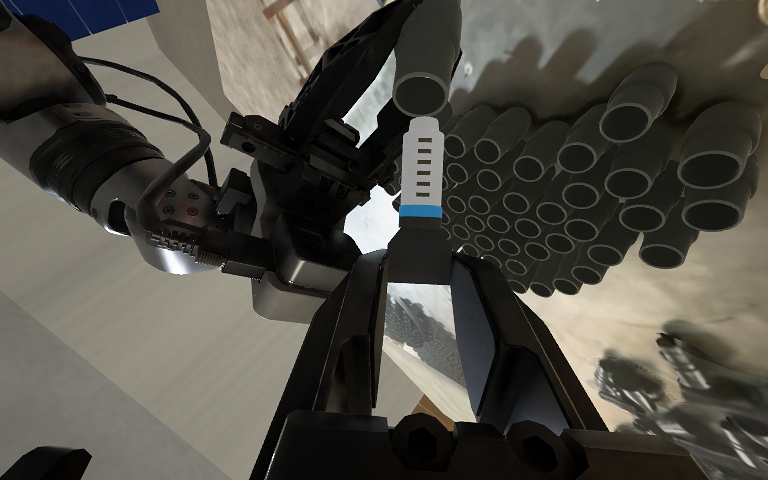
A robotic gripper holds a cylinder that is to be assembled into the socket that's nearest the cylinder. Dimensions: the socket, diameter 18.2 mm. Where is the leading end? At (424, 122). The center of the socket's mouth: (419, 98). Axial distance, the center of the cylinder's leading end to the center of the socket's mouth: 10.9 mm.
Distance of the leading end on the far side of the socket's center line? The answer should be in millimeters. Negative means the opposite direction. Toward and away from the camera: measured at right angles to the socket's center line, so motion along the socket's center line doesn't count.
-0.5
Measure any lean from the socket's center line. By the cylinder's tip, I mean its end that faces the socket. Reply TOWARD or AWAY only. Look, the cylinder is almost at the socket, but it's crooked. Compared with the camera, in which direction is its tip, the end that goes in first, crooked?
TOWARD
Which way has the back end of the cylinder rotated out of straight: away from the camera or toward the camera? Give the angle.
Away from the camera, 20°
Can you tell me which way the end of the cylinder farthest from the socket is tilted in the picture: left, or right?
Right
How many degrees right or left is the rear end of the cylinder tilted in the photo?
5° right.
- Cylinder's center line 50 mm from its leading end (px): (418, 261)
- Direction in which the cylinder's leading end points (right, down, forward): [0.04, -1.00, -0.05]
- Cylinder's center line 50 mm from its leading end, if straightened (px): (407, 256)
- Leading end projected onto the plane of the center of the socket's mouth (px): (427, 97)
